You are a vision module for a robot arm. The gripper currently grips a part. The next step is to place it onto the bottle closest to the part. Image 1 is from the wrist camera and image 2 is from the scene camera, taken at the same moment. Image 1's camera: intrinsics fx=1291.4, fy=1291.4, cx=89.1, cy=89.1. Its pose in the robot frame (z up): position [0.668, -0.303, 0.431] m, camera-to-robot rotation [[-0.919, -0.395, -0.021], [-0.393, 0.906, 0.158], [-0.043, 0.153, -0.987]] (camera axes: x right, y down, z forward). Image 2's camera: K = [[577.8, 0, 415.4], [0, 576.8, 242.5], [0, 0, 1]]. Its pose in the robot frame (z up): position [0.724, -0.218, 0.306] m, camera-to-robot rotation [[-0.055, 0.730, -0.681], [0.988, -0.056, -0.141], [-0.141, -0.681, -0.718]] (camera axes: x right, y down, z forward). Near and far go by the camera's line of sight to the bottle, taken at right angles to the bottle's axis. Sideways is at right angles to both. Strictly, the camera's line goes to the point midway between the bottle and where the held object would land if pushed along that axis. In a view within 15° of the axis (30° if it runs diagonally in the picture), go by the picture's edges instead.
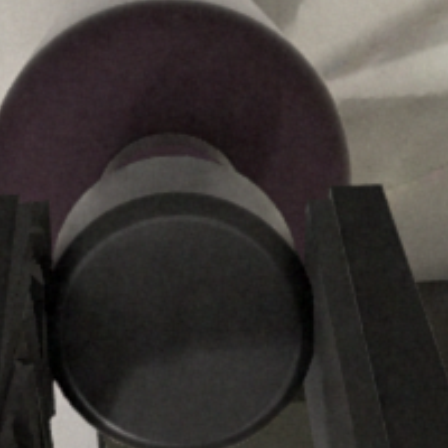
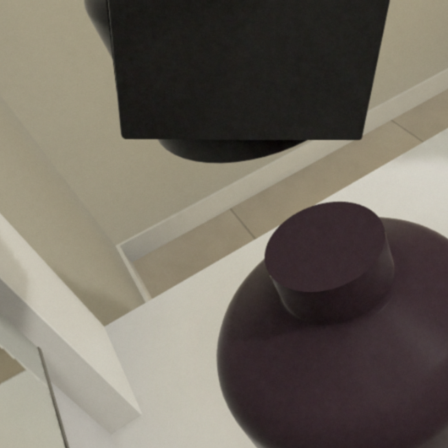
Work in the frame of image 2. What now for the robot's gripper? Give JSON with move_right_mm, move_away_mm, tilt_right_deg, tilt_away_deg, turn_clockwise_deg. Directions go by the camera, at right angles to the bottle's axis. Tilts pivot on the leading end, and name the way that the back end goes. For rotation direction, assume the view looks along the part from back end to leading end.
{"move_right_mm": 2.0, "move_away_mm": 0.2, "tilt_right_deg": 0, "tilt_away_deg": 0, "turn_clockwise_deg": 0}
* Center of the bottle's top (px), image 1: [170, 222]
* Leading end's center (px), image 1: [174, 274]
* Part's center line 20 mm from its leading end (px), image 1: [178, 323]
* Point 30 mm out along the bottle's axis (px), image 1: [174, 275]
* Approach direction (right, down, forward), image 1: [0.04, -0.15, 0.99]
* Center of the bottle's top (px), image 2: [324, 243]
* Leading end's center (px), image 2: [258, 99]
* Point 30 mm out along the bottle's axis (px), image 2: [280, 126]
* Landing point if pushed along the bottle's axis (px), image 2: [316, 247]
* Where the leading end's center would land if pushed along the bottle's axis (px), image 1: [169, 210]
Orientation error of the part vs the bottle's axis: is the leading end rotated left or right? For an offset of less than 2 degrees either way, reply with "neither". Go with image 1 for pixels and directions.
neither
